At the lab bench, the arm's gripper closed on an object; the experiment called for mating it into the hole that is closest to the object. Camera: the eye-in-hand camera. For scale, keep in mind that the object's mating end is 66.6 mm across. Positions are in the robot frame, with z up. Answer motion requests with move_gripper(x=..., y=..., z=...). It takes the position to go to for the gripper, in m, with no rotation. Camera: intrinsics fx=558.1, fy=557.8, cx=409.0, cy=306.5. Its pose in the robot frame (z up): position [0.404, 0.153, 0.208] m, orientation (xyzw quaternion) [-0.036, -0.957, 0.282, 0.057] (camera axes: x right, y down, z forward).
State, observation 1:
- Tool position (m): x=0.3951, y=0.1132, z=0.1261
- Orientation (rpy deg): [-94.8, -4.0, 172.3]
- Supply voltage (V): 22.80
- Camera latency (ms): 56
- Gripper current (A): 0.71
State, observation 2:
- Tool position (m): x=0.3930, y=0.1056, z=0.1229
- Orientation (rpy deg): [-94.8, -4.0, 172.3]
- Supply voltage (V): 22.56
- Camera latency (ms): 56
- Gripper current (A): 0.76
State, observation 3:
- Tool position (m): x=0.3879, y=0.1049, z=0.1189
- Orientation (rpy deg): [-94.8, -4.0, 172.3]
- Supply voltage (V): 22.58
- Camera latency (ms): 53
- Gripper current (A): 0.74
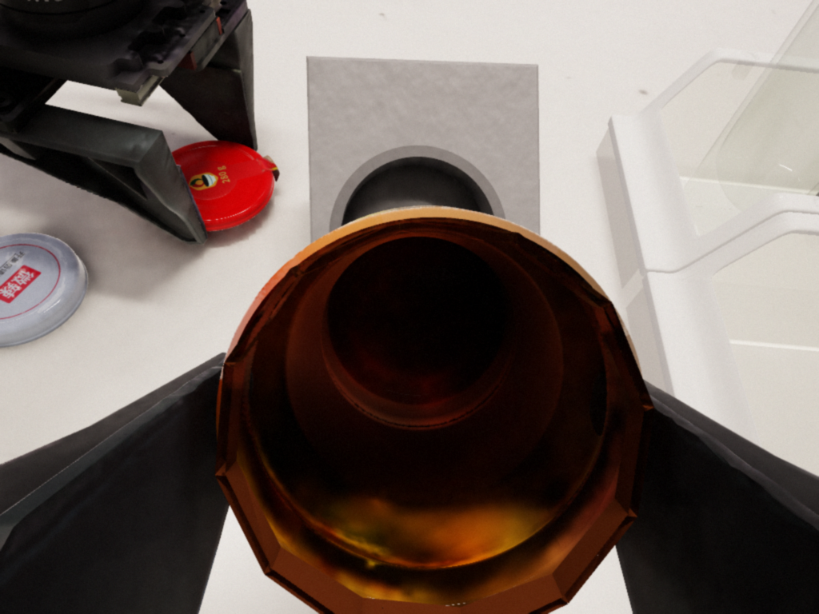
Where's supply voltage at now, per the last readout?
22.58 V

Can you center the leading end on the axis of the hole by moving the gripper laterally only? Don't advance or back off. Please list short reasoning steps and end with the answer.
Now at x=0.3879, y=0.1049, z=0.1189
Move by x=-0.0074, y=-0.0276, z=0.0190
x: 0.3879 - 0.0074 = 0.3805
y: 0.1049 - 0.0276 = 0.0773
z: 0.1189 + 0.0190 = 0.1379
Final answer: move_gripper(x=0.3805, y=0.0773, z=0.1379)

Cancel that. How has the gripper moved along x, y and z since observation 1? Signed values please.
x=-0.0072, y=-0.0083, z=-0.0072
